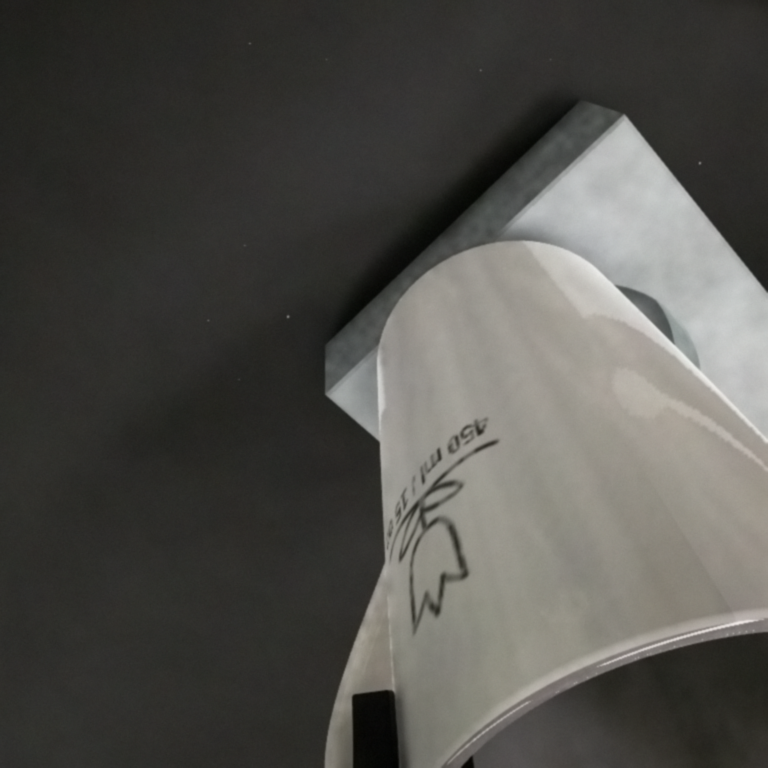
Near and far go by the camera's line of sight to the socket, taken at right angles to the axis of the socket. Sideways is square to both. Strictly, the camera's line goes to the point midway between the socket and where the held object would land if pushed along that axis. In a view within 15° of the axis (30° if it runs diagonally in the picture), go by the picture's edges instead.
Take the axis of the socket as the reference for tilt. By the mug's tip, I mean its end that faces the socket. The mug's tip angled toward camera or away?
toward
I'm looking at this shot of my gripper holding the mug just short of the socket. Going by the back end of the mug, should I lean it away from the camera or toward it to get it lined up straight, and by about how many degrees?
Toward the camera, 9°
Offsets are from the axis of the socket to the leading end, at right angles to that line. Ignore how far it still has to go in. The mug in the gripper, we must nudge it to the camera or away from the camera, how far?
Away from the camera, 30 mm.
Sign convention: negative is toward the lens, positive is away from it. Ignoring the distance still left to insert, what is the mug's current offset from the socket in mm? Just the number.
-30
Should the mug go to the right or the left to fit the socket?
It should go to the right.
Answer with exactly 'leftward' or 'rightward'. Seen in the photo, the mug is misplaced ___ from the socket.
leftward
